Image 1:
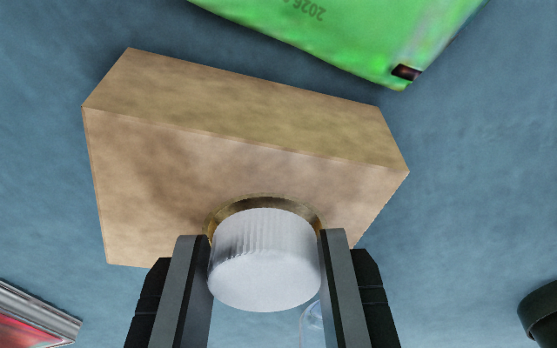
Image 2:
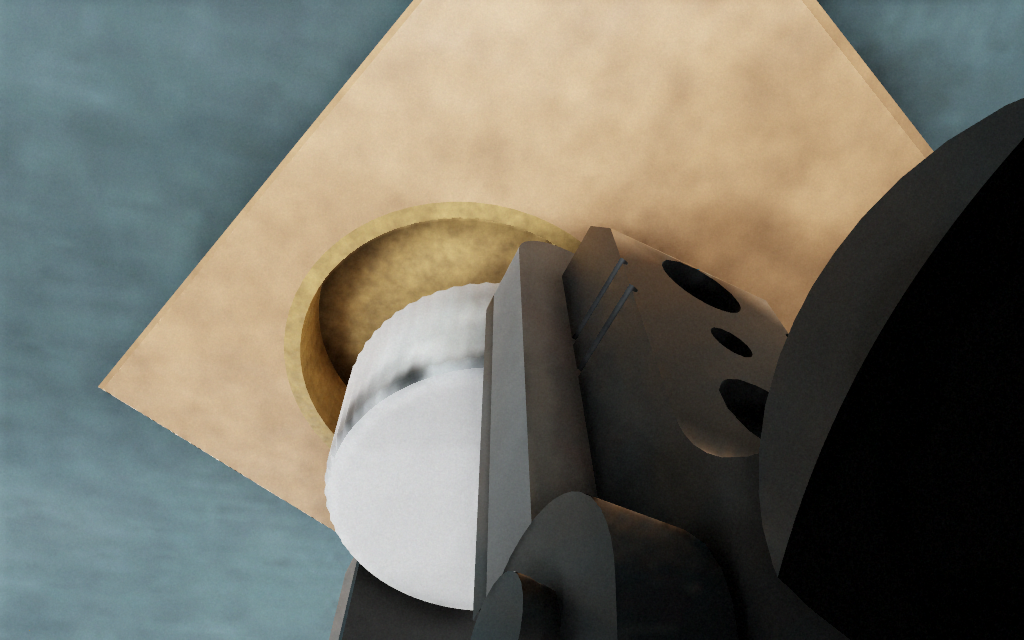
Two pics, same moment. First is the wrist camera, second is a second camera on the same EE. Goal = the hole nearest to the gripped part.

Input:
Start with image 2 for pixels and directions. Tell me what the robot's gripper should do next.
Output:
Shift the gripped part 3.5 mm to the left. Then slide it straight in.
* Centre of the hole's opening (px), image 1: (265, 235)
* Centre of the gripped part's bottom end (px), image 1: (265, 239)
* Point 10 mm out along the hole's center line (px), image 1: (265, 262)
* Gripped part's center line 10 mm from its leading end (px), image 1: (264, 267)
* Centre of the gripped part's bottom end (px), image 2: (492, 402)
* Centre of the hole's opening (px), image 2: (463, 369)
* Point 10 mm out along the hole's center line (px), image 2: (458, 423)
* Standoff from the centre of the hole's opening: 4.2 mm
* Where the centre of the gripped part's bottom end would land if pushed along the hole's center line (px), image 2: (492, 381)
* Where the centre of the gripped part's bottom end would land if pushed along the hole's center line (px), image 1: (265, 228)
